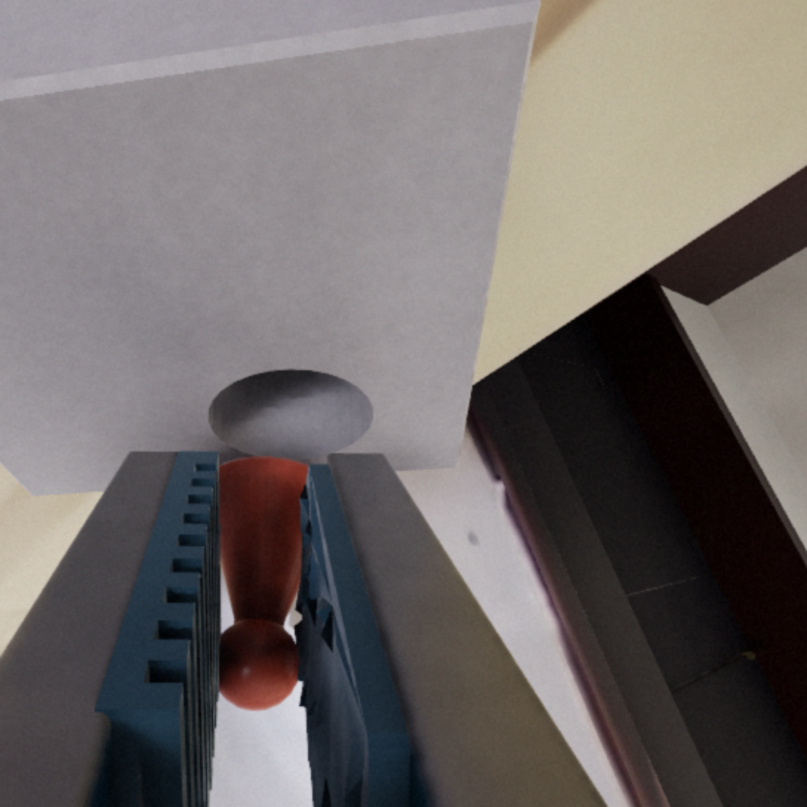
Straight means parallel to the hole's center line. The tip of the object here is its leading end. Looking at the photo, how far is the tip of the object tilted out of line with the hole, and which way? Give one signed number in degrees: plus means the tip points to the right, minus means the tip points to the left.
4°
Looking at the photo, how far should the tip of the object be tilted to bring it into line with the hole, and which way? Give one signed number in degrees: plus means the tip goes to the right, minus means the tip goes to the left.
-4°
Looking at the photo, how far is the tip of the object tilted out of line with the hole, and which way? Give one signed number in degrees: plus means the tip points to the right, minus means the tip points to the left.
4°
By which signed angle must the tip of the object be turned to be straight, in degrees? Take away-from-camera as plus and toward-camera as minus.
-3°
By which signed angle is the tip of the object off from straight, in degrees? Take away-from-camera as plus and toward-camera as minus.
+3°
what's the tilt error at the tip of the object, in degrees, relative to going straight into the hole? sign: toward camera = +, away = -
-3°
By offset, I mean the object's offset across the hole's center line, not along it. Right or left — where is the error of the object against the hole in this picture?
Left
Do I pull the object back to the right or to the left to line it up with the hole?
right
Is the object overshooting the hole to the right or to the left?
left
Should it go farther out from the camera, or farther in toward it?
Farther in toward the camera, 9.1 mm.
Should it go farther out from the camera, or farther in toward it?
Farther in toward the camera, 9.1 mm.
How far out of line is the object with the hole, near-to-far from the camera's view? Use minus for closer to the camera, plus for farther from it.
+9.1 mm
